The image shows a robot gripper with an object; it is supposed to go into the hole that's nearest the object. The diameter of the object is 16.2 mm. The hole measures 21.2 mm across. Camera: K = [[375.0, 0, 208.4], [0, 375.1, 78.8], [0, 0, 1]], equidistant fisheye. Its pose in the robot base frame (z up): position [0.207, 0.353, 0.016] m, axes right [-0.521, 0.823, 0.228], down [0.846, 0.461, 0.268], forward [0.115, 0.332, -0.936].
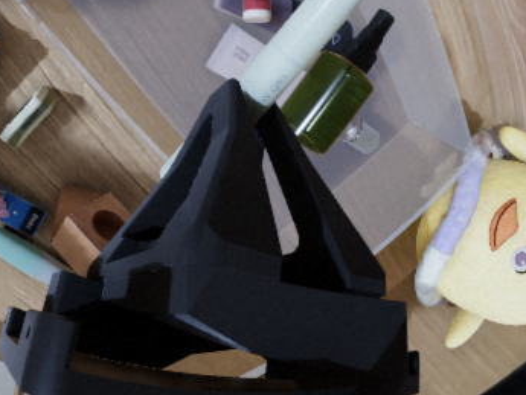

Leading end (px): [175, 180]
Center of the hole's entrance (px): [109, 225]
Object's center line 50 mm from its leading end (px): [247, 100]
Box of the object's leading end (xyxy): [159, 165, 191, 195]
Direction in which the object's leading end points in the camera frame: [-0.56, 0.71, 0.42]
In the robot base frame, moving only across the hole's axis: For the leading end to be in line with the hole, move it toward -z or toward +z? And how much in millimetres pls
-z, 15.6 mm
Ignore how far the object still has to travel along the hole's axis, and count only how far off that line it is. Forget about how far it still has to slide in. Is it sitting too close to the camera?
Yes
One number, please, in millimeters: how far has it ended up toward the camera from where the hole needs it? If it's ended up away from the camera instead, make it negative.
+12.5 mm
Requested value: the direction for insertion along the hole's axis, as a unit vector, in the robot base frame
[0.97, 0.00, -0.23]
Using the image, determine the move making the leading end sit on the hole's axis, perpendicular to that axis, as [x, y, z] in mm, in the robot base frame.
[-3.7, -5.0, -15.6]
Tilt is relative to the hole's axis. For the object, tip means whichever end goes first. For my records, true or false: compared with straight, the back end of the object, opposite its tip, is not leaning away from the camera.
True
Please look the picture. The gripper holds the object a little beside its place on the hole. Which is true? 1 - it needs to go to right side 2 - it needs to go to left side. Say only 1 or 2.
2
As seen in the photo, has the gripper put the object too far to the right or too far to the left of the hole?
It has put it too far to the right.
